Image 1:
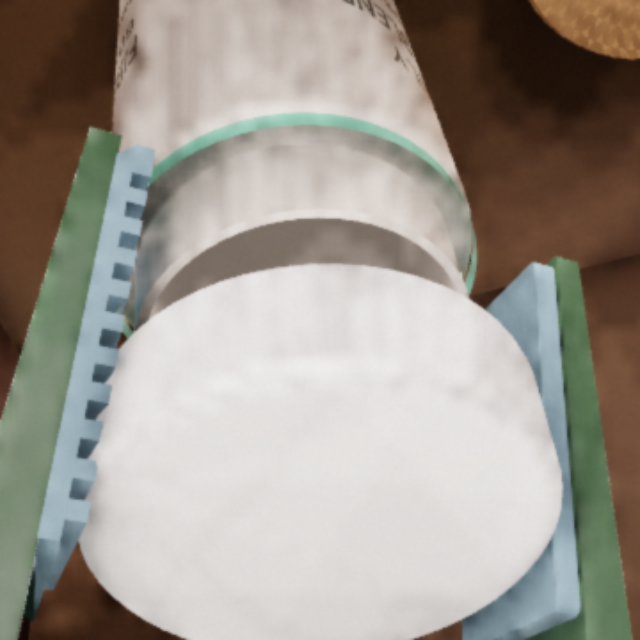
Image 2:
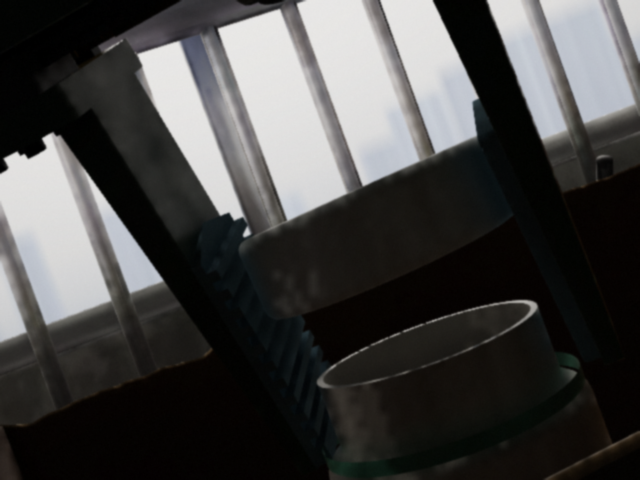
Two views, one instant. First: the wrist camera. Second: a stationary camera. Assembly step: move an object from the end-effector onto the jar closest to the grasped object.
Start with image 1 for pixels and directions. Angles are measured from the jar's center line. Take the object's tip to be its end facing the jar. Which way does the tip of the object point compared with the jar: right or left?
Right
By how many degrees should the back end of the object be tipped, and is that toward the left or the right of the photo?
4°, toward the right.
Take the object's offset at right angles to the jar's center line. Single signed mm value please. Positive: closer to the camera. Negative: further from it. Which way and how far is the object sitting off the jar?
1.9
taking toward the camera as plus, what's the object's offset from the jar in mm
+1.9 mm
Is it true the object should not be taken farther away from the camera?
No
